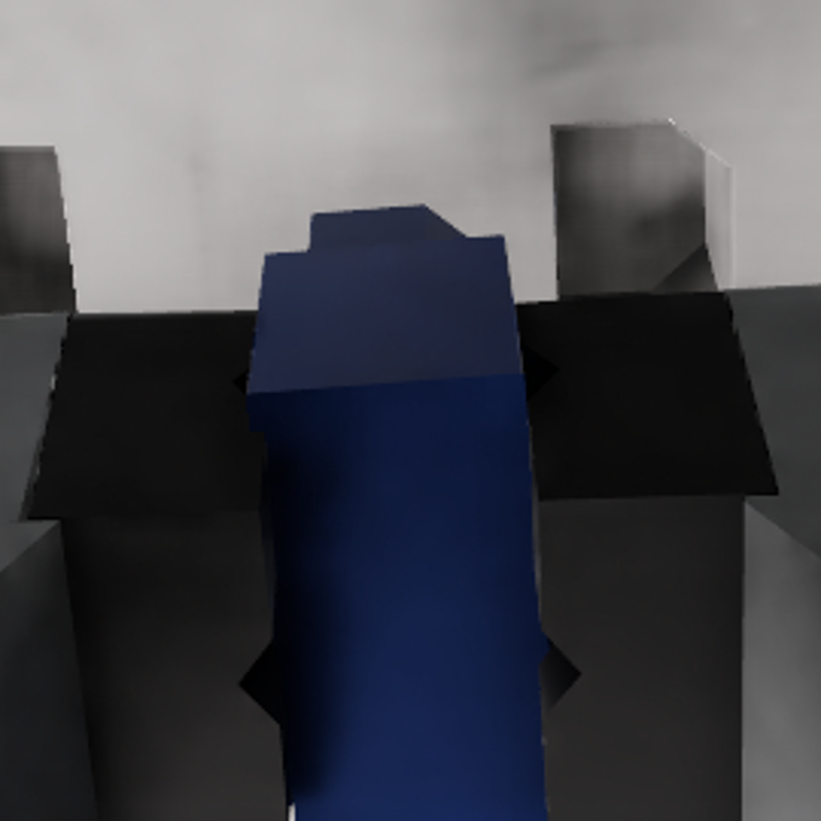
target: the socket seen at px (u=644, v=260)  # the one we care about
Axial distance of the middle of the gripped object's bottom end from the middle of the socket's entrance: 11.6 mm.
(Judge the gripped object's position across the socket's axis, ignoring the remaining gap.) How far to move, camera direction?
3.5 mm away from the camera.

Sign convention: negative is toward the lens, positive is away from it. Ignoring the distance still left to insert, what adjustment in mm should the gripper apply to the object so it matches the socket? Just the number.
3.5

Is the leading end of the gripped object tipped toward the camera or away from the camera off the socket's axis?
Away

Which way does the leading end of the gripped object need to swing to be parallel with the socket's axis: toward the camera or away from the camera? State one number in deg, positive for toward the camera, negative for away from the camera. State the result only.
11

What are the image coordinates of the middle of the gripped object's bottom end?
[402, 352]

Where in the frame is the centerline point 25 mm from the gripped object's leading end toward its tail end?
[407, 590]

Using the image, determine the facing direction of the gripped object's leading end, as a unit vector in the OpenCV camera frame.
[0.06, -0.20, 0.98]

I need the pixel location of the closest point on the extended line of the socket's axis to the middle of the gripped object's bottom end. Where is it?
[669, 378]

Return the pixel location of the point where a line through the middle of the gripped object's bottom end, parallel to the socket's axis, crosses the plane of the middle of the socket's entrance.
[397, 236]

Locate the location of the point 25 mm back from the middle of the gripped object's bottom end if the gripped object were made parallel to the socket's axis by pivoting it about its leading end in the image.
[415, 683]
